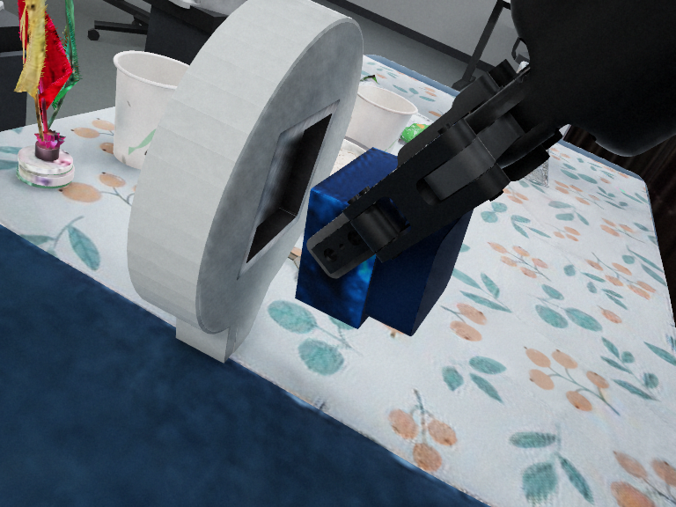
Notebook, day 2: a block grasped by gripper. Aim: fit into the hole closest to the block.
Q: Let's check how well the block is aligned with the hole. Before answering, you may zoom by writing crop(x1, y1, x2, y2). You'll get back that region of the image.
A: crop(180, 20, 520, 360)
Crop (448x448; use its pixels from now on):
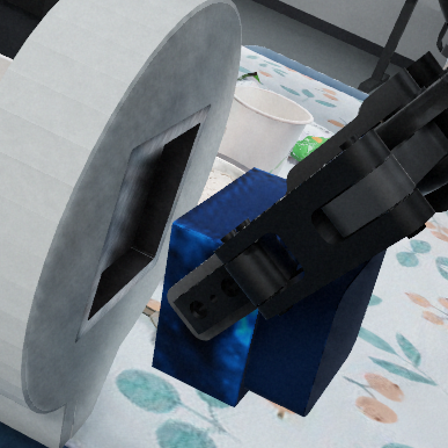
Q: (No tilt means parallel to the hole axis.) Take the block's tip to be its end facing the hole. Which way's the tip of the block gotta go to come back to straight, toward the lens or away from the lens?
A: Toward
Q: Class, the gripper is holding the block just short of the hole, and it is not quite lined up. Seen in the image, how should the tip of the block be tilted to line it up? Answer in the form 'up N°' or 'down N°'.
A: up 2.5°
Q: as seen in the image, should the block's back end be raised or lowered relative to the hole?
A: it should be lowered.
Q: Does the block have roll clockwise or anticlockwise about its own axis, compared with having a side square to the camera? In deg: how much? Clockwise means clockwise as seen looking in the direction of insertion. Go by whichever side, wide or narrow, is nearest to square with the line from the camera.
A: 33.7° anticlockwise
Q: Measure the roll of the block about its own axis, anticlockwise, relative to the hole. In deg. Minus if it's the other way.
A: 6.1
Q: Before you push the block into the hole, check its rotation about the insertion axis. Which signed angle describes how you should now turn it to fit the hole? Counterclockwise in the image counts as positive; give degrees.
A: -6.1°
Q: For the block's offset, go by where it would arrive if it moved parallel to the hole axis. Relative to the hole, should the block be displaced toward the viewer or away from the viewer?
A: Toward the viewer
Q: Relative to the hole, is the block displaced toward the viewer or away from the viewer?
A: Away from the viewer
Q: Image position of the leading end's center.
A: (204, 265)
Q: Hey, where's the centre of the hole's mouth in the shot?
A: (146, 218)
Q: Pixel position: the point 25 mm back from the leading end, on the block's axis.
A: (261, 289)
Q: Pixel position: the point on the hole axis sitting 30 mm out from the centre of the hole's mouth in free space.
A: (216, 251)
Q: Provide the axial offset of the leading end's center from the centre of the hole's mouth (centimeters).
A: 2.70
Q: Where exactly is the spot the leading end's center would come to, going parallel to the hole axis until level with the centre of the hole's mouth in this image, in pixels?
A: (143, 235)
